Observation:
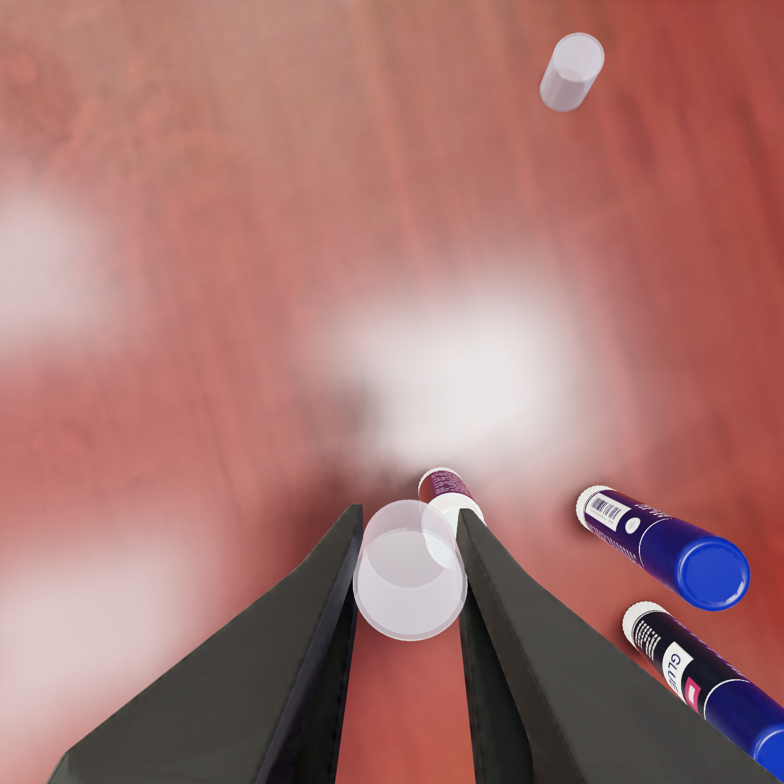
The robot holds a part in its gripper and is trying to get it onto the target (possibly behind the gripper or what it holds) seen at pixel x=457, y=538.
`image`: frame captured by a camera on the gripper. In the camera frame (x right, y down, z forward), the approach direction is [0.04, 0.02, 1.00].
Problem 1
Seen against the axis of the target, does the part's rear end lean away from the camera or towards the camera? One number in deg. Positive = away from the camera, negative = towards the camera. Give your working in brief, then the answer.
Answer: Leading end at (408, 545)
20 mm back along its center line: (409, 576)
If it were straight, that would be at (408, 573)
The difference has a component of 3.5 px away from the camera
At about 4.43 px/mm, that's 3.5 / 4.43 = 0.8 mm
Its rear end leans asin(0.8 / 20) = 2° that way, so its leading end points towards the camera
Answer: 2
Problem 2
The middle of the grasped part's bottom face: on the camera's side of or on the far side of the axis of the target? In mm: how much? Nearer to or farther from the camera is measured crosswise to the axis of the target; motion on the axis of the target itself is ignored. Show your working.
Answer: Leading end at (408, 545), target at (457, 538)
Gap along the axis ≈ 38.6 mm
Pushed straight on, it lands at (409, 511)
Its miss has a component of 35.4 px towards the camera
Scale that way ≈ 2.85 px/mm
Offset = 35.4 / 2.85 = 12.4 mm
Answer: 12.4 mm to the camera's side
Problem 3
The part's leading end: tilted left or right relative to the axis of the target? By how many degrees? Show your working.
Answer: Leading end at (408, 545)
20 mm back along its center line: (409, 576)
If it were straight, that would be at (408, 573)
The difference has a component of 0.8 px right
At about 4.39 px/mm, that's 0.8 / 4.39 = 0.2 mm
Its rear end leans asin(0.2 / 20) = 1° that way, so its leading end points left
Answer: 1° left
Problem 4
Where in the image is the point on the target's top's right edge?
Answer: (489, 533)
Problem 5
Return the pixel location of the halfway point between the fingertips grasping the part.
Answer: (409, 524)
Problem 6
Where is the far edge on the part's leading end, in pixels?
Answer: (416, 590)
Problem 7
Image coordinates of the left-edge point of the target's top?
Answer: (426, 544)
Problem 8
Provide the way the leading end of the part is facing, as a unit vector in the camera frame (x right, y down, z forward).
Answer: [0.02, -0.02, 1.00]
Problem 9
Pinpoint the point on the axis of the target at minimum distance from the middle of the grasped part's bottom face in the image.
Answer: (472, 582)
